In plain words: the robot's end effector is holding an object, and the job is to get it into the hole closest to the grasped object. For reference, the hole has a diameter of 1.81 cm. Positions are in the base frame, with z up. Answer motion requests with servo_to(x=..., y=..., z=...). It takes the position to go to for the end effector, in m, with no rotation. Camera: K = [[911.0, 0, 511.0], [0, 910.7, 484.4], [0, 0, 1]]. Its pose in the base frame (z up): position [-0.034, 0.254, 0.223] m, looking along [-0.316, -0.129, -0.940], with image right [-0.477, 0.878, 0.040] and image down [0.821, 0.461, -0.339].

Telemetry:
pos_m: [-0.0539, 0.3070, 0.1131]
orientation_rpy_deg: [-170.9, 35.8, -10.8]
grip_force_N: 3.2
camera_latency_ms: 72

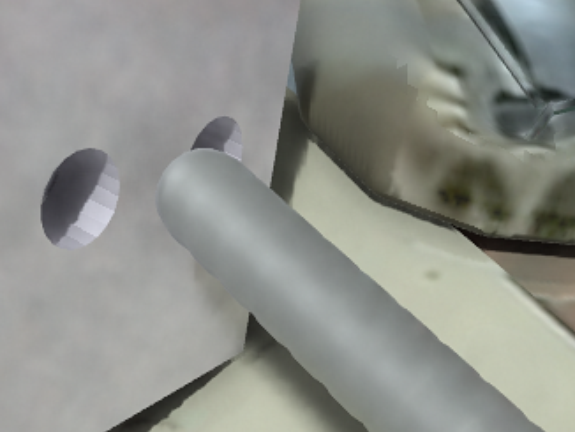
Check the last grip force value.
3.2 N

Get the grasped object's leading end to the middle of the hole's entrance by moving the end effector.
servo_to(x=-0.0426, y=0.2914, z=0.1122)
